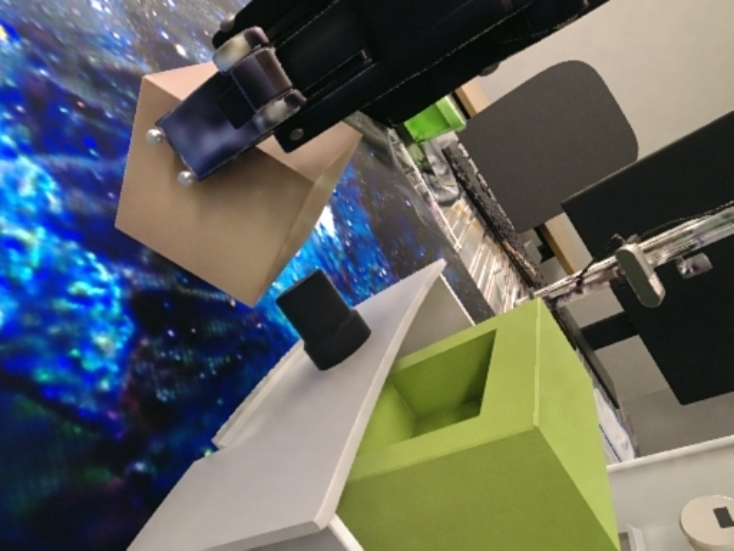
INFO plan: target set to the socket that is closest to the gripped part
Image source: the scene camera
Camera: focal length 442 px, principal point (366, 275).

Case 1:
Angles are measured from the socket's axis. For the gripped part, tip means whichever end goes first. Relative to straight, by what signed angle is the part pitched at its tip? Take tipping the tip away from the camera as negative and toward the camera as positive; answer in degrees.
+3°
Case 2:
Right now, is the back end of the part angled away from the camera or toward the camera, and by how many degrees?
Away from the camera, 3 degrees
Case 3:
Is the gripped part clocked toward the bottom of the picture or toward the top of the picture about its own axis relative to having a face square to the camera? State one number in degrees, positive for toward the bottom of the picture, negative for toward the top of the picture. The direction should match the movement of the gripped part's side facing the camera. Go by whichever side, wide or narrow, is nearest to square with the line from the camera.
32
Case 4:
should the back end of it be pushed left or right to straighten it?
right
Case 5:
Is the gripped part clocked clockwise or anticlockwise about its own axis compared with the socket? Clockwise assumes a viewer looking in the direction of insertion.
clockwise
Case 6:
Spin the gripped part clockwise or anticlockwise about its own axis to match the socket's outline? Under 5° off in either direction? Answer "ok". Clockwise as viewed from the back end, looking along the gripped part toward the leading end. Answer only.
ok
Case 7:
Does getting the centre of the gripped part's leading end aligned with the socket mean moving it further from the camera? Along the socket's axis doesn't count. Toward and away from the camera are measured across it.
no
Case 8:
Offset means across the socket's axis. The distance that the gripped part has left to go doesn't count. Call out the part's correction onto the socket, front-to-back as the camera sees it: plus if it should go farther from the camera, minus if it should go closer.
-2.6 mm
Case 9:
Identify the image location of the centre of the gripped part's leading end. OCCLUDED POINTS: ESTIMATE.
(310, 218)
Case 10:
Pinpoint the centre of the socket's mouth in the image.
(422, 391)
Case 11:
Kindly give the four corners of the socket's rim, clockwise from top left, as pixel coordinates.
(386, 376), (497, 328), (479, 415), (336, 463)
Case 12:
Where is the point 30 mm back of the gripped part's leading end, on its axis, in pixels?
(243, 177)
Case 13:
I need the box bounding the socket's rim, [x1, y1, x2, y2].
[336, 328, 497, 463]
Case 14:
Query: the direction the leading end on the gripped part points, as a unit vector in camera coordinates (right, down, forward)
[0.85, 0.52, 0.06]
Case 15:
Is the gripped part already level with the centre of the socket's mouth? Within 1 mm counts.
no
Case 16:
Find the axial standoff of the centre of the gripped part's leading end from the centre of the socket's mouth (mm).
83.0 mm
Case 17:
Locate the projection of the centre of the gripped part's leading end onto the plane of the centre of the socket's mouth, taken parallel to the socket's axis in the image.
(424, 386)
